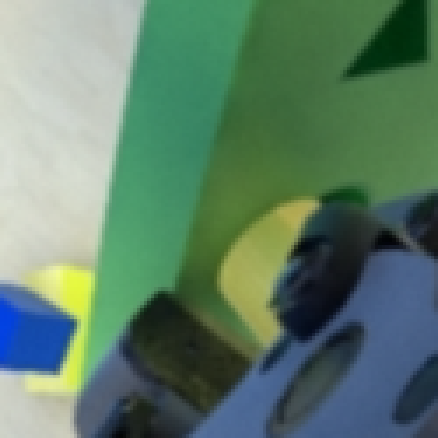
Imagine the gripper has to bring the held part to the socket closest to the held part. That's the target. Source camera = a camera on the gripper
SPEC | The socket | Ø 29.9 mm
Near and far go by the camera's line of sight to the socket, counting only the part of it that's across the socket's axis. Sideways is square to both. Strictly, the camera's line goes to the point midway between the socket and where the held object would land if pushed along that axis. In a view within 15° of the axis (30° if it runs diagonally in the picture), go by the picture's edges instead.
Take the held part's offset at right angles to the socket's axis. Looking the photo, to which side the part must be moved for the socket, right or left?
Right
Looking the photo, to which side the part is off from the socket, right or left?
Left
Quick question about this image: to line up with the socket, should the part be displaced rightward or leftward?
It should be displaced rightward.
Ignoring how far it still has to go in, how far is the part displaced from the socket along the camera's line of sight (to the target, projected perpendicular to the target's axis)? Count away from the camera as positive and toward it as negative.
-11.6 mm
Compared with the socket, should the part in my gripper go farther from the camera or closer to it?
It should go farther from the camera.
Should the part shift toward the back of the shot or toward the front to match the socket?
Toward the back
